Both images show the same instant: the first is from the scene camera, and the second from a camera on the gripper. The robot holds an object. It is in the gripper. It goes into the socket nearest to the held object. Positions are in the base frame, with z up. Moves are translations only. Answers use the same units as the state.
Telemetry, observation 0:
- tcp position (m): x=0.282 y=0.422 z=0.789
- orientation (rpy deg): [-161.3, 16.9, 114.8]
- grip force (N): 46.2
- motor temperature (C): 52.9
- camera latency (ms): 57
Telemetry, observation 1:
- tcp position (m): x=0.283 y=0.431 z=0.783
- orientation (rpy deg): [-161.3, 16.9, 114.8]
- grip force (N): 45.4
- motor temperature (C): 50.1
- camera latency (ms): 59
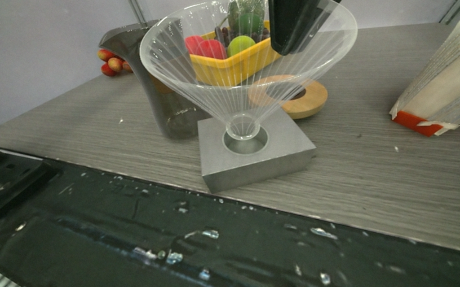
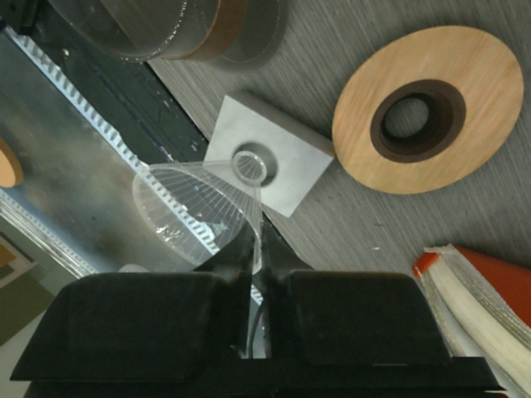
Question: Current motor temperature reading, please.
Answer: 50.1 C

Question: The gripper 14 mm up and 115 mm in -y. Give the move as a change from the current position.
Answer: x=0.000 y=-0.115 z=0.014

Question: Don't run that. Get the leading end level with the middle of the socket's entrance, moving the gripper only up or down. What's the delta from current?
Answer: x=0.000 y=0.000 z=-0.012

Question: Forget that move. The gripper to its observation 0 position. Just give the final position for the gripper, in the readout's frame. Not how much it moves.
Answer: x=0.282 y=0.422 z=0.789
